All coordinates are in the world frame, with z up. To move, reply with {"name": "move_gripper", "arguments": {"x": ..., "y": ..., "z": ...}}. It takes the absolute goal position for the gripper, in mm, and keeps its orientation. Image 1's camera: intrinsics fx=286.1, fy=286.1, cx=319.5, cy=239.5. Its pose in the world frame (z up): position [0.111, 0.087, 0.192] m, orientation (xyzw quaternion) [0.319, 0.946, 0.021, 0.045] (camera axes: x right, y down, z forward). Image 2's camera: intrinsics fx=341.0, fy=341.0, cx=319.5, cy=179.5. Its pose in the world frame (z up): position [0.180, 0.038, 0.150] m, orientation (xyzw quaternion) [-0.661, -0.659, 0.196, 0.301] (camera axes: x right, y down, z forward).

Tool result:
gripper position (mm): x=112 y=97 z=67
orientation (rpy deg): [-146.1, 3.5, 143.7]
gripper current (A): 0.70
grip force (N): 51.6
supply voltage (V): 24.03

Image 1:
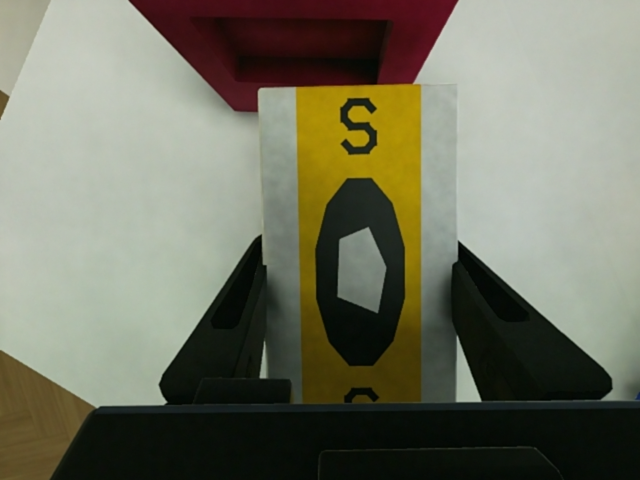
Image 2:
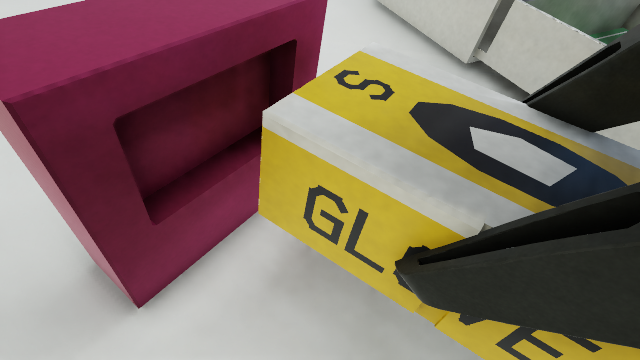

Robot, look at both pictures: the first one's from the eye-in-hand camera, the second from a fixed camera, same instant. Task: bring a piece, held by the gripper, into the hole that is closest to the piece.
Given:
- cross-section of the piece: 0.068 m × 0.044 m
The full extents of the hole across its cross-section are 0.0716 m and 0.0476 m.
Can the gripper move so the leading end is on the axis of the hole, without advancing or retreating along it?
{"name": "move_gripper", "arguments": {"x": 130, "y": 81, "z": 64}}
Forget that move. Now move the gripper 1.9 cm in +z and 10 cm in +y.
{"name": "move_gripper", "arguments": {"x": 112, "y": 197, "z": 86}}
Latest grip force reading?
51.6 N
